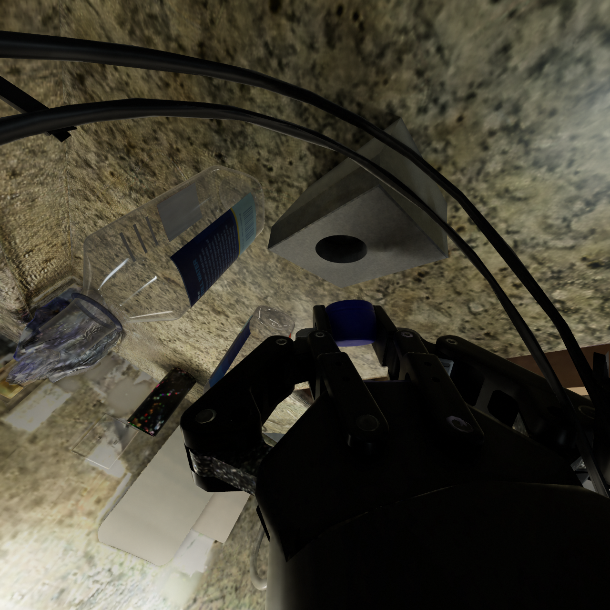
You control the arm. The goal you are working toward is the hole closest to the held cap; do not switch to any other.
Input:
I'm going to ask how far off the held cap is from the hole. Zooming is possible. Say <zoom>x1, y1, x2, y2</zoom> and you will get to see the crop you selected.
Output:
<zoom>230, 210, 390, 370</zoom>
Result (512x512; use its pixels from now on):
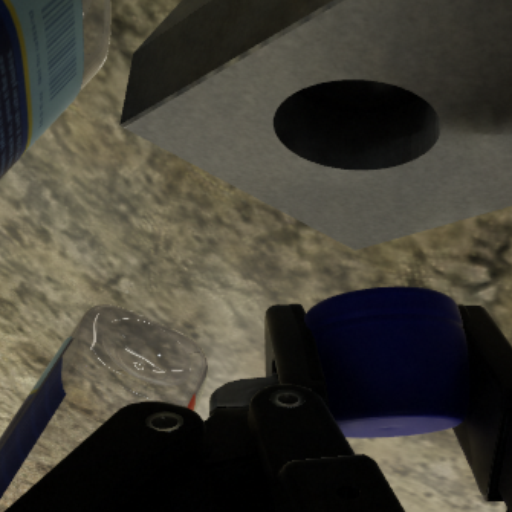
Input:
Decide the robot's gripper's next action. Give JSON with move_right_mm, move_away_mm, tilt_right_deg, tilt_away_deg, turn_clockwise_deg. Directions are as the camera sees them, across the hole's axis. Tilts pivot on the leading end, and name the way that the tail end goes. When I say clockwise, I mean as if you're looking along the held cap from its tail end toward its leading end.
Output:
{"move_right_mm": -6.9, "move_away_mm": -13.9, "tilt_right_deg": -9, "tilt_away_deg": -3, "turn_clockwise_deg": 0}
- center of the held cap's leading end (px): (378, 308)
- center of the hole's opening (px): (355, 129)
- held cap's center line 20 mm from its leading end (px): (388, 410)
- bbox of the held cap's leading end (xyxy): [302, 283, 456, 329]
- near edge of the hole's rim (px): (357, 79)
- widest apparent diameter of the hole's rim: 168 px
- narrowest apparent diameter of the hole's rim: 90 px
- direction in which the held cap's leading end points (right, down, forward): [-0.04, -0.95, 0.30]
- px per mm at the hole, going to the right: 5.2
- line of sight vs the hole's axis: 58°
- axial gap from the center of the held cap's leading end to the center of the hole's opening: 31.5 mm
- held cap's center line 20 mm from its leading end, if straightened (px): (372, 409)
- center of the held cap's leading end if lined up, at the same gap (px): (343, 280)
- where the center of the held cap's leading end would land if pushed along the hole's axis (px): (387, 166)
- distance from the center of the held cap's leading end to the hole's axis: 15.5 mm
